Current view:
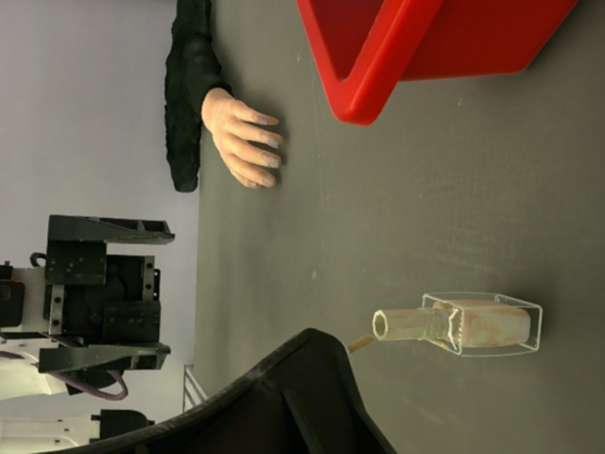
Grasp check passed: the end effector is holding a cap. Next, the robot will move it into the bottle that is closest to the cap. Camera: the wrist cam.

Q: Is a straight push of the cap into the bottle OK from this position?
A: Not yet. Swing the cap's tail end 13 degrees toward the top of the picture and 32 degrees away from the viewer, pivoting on its leading end. Shift the cap 4 mm toward the top of the picture and 2 mm toward the viewer. Then slide it straight in.
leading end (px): (371, 337)
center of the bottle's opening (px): (380, 325)
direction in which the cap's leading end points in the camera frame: [0.58, -0.09, 0.81]
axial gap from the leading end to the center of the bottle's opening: 3 mm
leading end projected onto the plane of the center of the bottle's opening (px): (377, 337)
